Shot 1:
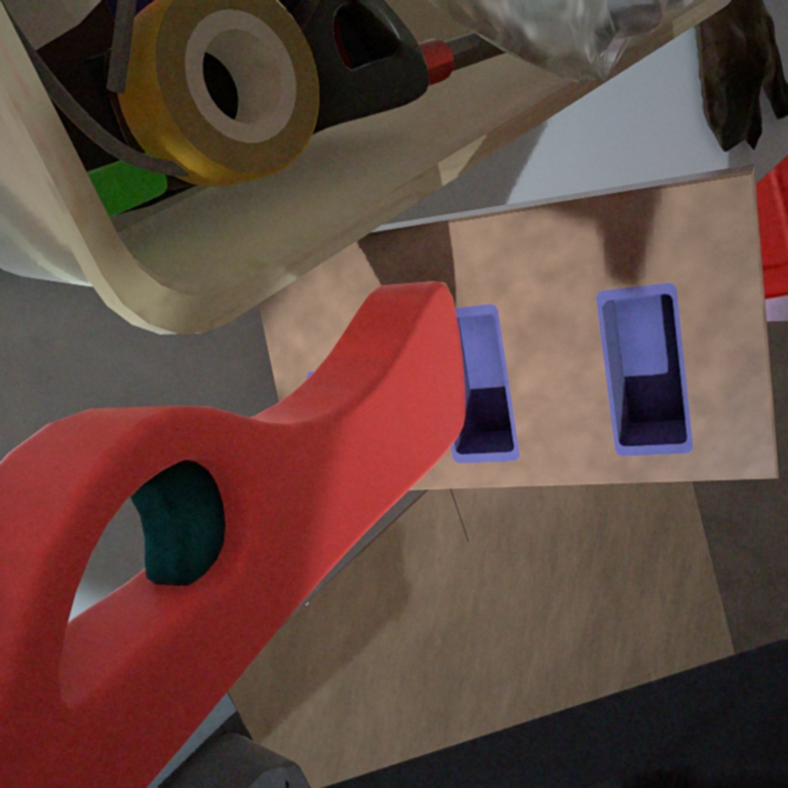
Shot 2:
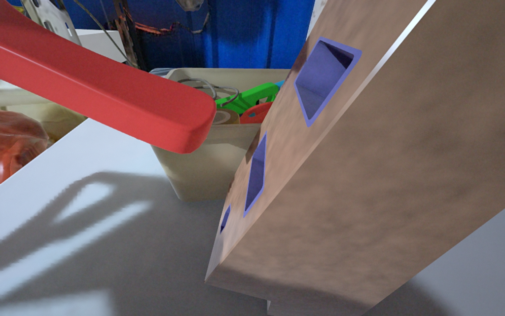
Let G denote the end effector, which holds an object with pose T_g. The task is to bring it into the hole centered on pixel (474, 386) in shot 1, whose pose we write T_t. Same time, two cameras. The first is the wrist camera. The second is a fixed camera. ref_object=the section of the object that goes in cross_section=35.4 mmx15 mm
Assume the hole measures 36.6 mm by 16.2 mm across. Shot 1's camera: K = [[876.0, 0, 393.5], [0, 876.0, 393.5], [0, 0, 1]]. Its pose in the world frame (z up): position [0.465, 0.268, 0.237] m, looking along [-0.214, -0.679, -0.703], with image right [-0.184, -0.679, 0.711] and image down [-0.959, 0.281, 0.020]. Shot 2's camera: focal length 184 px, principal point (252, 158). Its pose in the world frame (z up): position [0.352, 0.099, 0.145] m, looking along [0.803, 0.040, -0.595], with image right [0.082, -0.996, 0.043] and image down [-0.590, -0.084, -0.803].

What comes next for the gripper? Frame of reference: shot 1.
Twist the object 3° counterclockwise, as seen from its back end. Shift the object 3 mm right and 15 mm down in the image. Then slide it straight in.
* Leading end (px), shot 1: (432, 352)
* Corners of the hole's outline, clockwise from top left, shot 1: (433, 320), (494, 313), (515, 451), (456, 454)
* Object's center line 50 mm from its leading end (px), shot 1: (346, 419)
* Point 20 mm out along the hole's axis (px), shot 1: (450, 408)
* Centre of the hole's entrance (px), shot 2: (256, 168)
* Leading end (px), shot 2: (210, 128)
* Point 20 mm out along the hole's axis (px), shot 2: (213, 150)
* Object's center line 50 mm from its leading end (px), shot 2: (97, 78)
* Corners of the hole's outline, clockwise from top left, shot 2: (266, 133), (262, 186), (244, 212), (252, 156)
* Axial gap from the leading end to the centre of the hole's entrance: 26 mm
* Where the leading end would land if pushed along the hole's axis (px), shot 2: (258, 148)
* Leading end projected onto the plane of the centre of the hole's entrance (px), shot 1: (465, 329)
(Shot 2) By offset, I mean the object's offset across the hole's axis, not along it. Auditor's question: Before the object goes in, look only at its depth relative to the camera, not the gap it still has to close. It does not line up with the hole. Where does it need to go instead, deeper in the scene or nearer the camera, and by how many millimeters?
Nearer the camera, 12 mm
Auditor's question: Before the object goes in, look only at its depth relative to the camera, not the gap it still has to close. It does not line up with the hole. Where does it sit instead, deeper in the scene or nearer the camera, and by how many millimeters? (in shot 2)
Deeper in the scene, 12 mm
